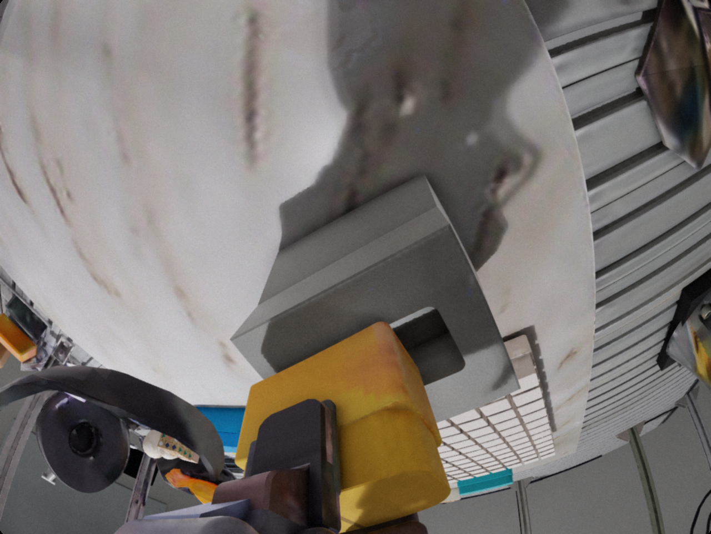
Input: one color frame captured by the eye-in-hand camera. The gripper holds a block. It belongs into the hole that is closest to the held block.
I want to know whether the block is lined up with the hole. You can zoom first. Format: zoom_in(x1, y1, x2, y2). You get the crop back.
zoom_in(230, 174, 590, 534)
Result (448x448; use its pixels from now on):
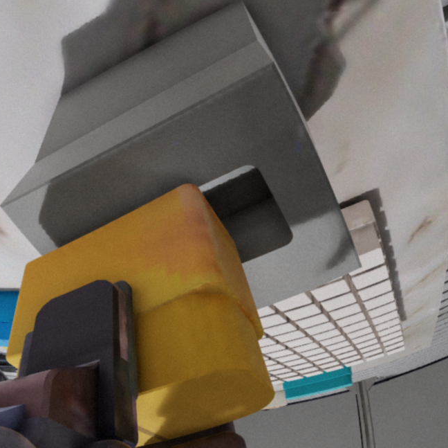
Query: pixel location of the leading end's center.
[127, 260]
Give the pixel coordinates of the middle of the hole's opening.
[183, 243]
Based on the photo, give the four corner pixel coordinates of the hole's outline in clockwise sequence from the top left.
[75, 239], [254, 160], [296, 240], [130, 301]
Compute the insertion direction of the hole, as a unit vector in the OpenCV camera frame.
[0.13, -0.36, 0.92]
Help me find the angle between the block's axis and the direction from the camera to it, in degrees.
44 degrees
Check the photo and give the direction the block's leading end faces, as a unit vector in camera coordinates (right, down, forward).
[-0.08, -0.38, 0.92]
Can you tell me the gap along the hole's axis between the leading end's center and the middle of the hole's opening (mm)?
8 mm
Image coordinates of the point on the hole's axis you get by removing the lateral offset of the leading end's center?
[182, 258]
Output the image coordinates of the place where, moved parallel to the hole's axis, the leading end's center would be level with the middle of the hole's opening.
[131, 245]
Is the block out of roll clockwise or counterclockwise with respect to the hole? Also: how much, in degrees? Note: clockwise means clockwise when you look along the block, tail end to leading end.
Clockwise, 1 degree
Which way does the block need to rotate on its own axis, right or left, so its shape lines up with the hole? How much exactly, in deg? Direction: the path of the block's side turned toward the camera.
Left, 1 degree
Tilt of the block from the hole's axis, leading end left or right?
Left
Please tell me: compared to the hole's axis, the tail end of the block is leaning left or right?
Right
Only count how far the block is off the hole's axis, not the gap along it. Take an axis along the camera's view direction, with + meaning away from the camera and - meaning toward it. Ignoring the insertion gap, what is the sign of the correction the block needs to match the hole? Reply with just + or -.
-
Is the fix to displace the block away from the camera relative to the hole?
No
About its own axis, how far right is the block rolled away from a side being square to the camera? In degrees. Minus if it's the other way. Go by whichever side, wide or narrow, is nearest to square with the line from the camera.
-32
